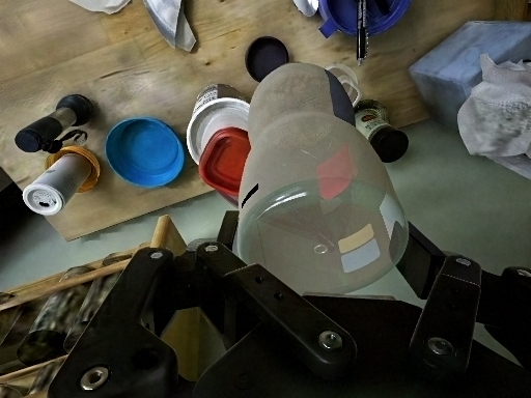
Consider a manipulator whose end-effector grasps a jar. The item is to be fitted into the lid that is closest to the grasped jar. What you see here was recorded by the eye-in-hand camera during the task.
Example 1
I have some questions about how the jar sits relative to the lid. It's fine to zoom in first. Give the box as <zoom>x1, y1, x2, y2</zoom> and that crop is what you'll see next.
<zoom>200, 0, 500, 300</zoom>
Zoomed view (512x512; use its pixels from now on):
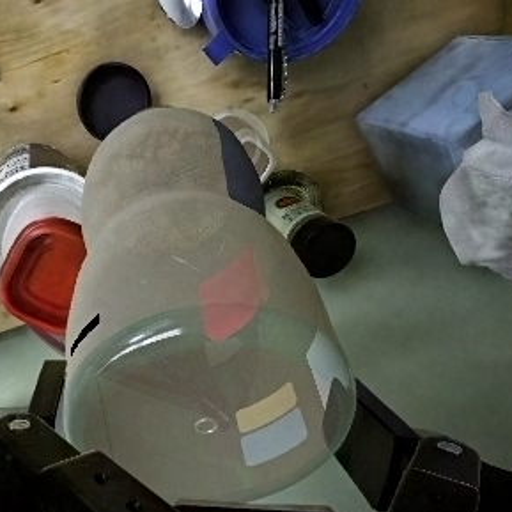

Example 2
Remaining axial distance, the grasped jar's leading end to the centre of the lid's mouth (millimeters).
Unclear from nearly end-on: about 183 to 233 mm. A side view would settle it.
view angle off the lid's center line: 10°

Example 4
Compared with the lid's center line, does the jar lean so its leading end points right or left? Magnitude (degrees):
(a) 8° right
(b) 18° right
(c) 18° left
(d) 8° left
a

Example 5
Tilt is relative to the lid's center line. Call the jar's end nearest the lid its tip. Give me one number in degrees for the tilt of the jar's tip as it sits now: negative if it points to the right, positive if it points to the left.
-8°
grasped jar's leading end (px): (161, 159)
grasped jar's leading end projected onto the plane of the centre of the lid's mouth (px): (112, 111)
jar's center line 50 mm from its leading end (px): (167, 202)

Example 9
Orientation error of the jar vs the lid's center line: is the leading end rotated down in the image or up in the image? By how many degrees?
up, 11°
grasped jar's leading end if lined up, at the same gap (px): (165, 148)
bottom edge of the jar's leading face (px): (158, 207)
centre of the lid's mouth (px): (115, 104)
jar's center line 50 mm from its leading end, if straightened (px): (184, 182)

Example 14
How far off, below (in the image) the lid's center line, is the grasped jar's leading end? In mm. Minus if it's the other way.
5.6

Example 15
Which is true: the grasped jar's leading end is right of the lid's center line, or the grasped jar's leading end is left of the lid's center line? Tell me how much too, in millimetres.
left, 2.3 mm
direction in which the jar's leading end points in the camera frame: [0.01, -0.67, 0.74]
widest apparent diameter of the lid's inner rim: 76 px
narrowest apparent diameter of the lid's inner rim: 68 px
